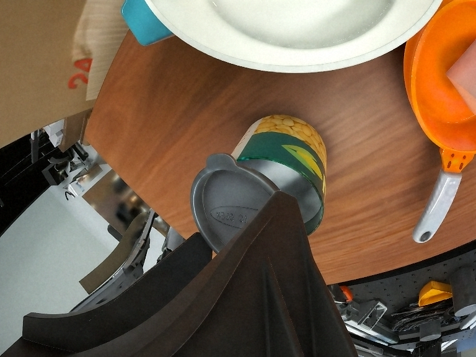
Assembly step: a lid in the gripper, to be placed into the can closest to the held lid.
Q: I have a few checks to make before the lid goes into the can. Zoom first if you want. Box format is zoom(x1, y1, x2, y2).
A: zoom(160, 80, 400, 320)
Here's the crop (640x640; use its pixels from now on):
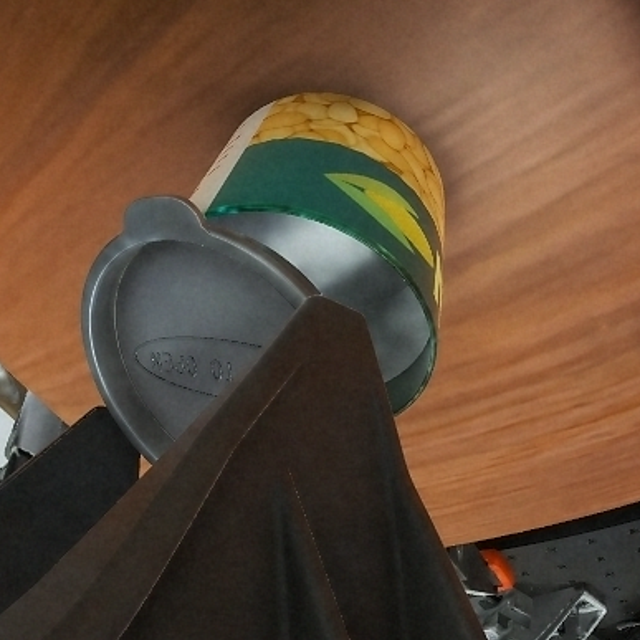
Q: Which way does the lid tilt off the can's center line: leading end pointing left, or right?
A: Right
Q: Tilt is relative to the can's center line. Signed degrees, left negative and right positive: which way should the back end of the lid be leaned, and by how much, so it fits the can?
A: +18°
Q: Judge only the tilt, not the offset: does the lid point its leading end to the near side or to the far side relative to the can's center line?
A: Far side
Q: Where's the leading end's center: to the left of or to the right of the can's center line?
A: Left
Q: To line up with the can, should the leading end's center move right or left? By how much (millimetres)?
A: Right, 8.4 mm
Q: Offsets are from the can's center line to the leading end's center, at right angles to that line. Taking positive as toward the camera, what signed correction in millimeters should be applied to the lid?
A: +2.8 mm
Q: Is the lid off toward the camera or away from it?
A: away
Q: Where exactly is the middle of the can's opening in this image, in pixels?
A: (282,338)
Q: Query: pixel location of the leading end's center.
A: (226,367)
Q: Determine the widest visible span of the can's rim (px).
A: 296 px
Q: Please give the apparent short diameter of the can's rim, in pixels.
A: 204 px
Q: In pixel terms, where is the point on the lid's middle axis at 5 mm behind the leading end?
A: (212,379)
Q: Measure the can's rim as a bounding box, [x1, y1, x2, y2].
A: [146, 211, 431, 431]
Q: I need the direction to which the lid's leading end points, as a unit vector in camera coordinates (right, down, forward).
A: [0.58, -0.35, 0.74]
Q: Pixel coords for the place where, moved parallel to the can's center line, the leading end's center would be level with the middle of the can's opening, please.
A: (242,332)
